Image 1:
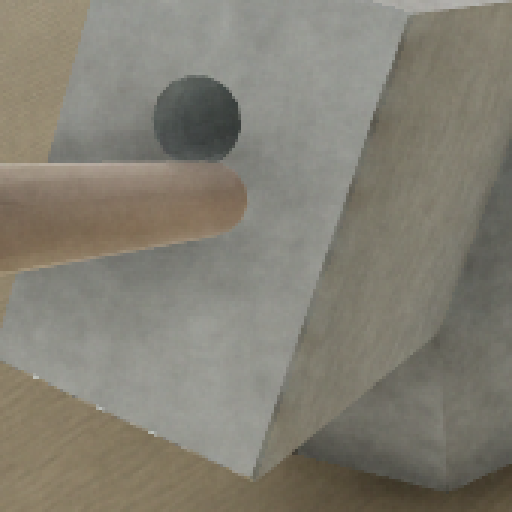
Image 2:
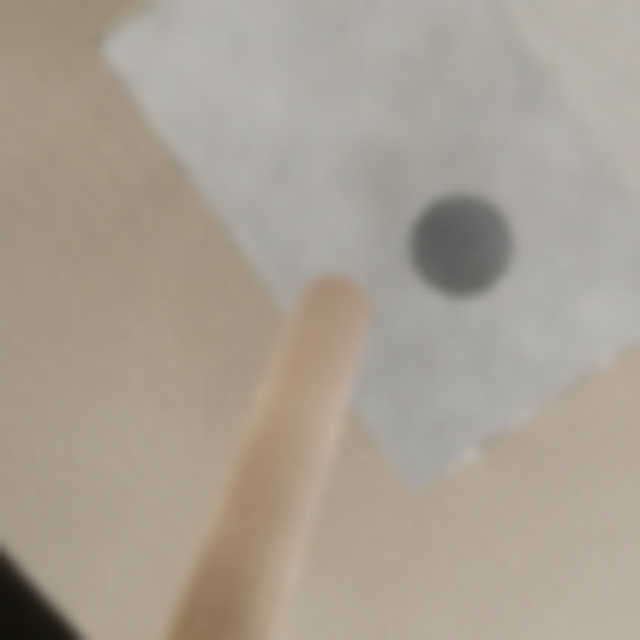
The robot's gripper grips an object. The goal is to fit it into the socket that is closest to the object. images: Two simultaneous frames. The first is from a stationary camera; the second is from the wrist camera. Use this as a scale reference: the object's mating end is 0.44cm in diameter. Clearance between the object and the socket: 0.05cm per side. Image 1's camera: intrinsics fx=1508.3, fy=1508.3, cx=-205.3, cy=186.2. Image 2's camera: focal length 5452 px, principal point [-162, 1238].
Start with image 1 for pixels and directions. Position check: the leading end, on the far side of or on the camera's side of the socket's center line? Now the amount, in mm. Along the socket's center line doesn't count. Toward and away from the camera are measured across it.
camera's side, 3.2 mm

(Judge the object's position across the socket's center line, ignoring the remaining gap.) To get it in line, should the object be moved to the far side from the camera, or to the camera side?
To the far side from the camera, 3.2 mm.

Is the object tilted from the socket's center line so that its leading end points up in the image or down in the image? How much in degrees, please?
down, 5°

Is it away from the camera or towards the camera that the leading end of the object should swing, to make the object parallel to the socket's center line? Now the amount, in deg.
towards, 4°

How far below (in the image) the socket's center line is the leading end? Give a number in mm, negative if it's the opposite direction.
4.5

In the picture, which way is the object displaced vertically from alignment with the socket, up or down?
Down

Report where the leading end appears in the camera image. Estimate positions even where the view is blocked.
[215, 198]

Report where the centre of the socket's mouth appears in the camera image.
[195, 120]

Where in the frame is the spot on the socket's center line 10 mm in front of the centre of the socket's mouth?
[126, 137]

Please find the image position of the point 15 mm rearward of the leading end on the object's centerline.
[105, 208]

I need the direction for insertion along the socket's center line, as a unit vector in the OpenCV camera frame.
[0.59, -0.12, 0.80]

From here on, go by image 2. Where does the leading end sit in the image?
[334, 307]

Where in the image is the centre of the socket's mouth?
[461, 246]

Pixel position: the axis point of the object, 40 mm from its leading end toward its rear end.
[244, 574]

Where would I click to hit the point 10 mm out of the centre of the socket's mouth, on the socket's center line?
[433, 286]

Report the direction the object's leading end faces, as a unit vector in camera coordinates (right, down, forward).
[0.18, -0.45, 0.88]

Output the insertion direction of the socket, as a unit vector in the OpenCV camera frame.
[0.24, -0.36, 0.90]

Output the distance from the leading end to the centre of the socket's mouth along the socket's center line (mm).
8.4 mm

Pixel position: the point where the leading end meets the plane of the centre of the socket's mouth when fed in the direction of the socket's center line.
[360, 273]

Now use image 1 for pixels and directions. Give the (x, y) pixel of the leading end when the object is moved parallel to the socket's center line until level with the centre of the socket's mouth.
[268, 179]
